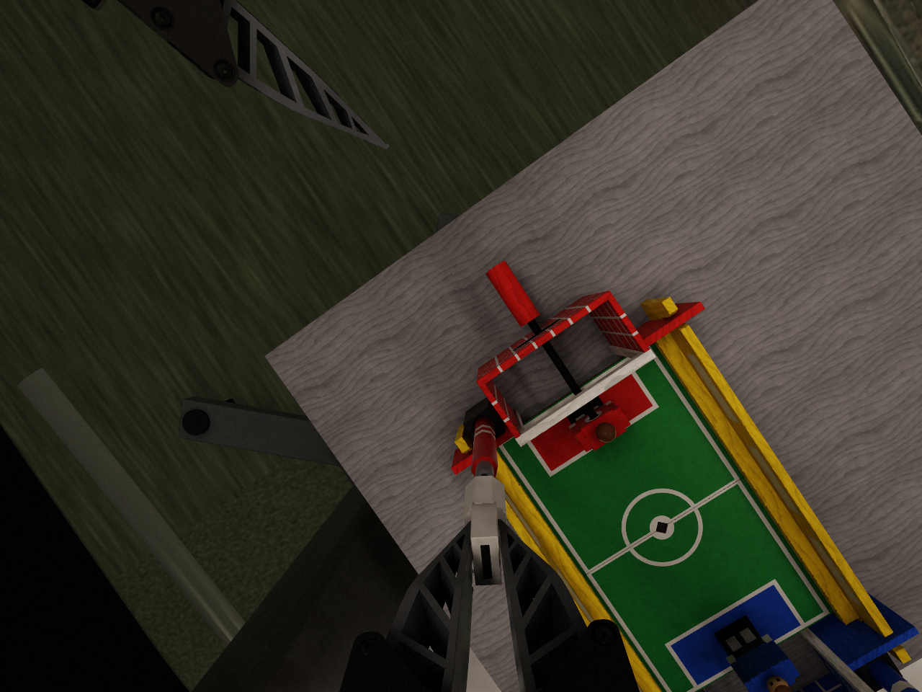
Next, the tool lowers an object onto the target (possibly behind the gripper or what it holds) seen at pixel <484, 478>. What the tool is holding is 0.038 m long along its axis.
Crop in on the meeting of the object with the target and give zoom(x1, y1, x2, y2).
zoom(440, 440, 540, 540)
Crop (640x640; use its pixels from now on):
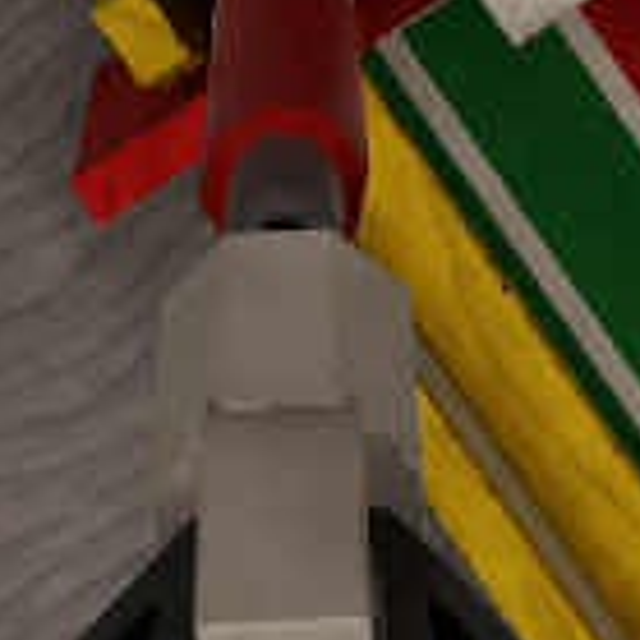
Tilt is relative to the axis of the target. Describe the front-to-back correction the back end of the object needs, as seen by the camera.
Leaning toward the camera
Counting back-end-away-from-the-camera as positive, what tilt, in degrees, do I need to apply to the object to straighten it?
-14.2 degrees
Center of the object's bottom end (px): (288, 334)
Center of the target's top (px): (284, 249)
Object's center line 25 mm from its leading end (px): (293, 606)
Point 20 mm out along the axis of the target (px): (284, 363)
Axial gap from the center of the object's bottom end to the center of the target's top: 14 mm
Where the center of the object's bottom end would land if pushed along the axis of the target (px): (287, 259)
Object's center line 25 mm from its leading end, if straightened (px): (288, 507)
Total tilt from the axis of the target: 14.2°
